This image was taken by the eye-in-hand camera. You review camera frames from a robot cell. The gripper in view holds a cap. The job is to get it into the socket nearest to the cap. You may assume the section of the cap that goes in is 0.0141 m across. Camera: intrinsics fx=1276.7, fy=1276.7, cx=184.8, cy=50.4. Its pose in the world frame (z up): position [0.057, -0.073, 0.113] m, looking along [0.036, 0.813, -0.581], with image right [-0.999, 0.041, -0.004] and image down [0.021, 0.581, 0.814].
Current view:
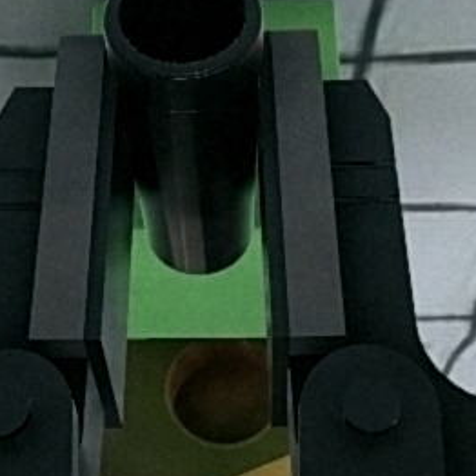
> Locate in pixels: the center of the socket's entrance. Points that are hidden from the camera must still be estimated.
x=224, y=389

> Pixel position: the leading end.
x=199, y=229

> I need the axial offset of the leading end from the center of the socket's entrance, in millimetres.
45.0

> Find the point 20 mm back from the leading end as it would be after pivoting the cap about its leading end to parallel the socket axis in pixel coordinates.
x=194, y=147

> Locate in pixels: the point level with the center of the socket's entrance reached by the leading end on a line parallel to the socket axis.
x=209, y=364

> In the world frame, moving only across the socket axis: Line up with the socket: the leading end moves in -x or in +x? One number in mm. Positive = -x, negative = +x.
2.3

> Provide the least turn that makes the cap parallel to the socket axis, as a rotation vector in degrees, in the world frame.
[-2, 0, -1]

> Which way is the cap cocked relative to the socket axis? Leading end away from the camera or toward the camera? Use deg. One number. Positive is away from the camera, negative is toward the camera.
-2

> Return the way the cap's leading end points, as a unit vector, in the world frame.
[-0.01, 1.00, 0.04]

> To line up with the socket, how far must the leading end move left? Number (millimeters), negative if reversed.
-2.2

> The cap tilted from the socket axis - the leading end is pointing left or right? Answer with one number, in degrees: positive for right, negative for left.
0

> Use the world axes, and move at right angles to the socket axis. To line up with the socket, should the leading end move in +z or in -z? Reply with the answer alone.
+z

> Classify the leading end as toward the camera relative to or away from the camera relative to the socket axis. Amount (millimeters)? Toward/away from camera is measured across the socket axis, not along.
4.1 mm away

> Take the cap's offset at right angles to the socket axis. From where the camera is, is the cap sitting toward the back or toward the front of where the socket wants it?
back
